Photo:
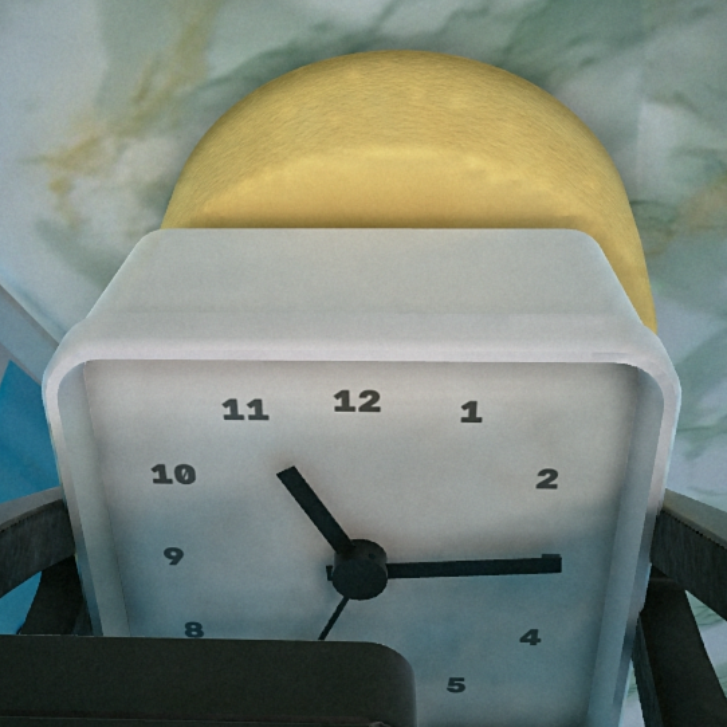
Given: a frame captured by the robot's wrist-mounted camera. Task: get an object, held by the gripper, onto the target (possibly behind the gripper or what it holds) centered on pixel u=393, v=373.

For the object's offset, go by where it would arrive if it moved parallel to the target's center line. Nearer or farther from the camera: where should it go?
farther

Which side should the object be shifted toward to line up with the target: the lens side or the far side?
the far side

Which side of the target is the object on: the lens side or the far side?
the lens side

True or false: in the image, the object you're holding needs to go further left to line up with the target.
False

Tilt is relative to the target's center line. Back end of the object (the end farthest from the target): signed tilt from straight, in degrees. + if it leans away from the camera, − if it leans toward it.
-14°

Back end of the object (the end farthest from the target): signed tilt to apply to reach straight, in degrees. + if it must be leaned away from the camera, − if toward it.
14°
